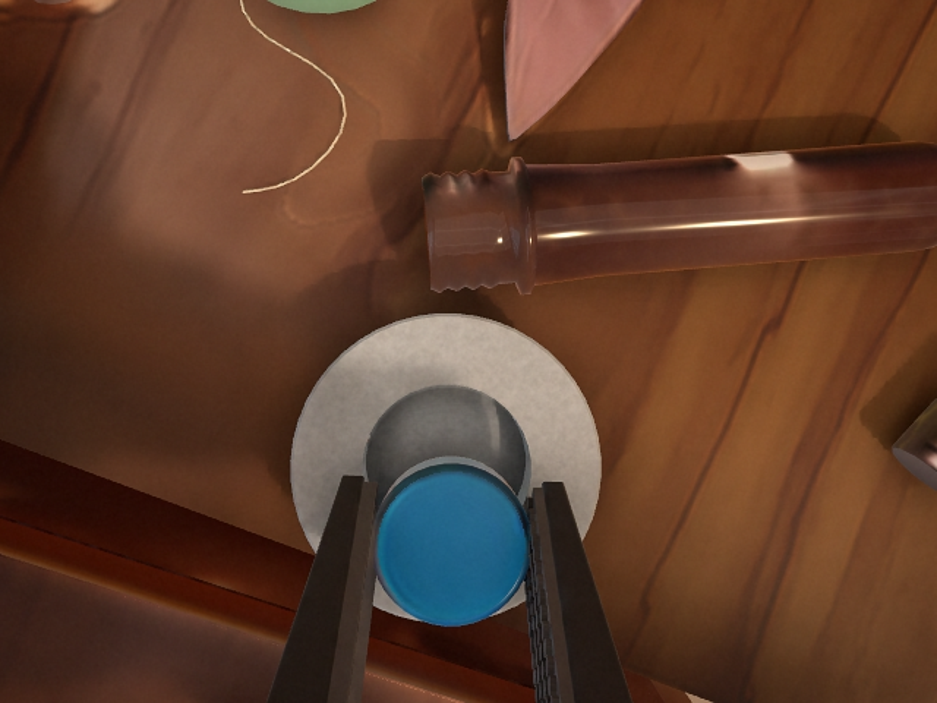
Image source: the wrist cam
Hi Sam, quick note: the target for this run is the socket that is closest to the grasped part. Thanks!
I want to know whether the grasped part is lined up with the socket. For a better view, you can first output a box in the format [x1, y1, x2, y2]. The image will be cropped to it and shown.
[210, 193, 720, 703]
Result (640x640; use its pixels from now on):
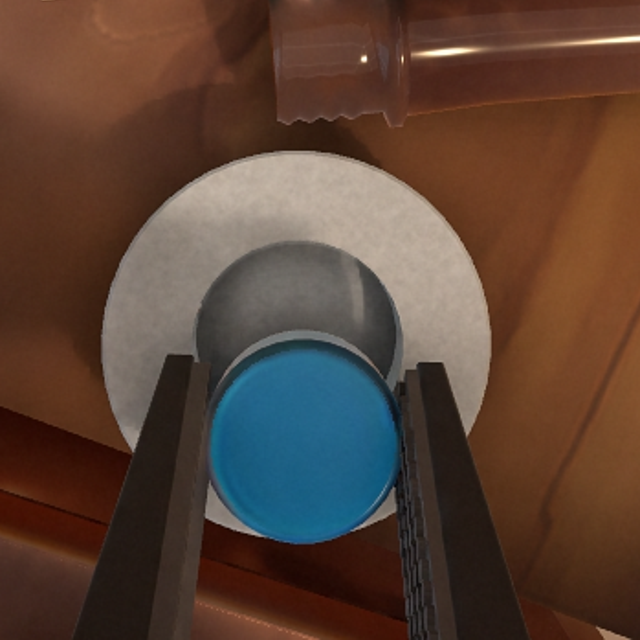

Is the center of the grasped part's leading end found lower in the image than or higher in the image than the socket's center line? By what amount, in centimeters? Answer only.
1.28 cm lower

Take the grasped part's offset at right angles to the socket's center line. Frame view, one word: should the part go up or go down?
up

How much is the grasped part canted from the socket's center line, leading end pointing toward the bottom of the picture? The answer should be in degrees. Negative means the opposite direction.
4

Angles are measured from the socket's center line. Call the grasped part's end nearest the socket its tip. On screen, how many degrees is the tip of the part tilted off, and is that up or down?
4°, down

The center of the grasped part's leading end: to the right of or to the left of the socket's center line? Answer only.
right

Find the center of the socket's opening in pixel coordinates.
(297, 346)

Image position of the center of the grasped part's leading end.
(302, 422)

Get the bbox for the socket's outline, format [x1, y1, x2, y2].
[191, 240, 403, 451]

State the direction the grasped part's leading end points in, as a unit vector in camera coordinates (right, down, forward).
[-0.03, 0.04, 1.00]

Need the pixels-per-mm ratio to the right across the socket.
5.6

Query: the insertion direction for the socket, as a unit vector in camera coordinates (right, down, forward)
[-0.04, -0.02, 1.00]

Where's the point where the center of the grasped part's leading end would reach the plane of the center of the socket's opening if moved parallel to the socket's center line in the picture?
(301, 418)

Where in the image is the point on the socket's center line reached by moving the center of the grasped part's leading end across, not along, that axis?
(298, 349)

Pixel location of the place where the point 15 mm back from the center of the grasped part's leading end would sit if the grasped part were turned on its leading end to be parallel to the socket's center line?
(304, 442)
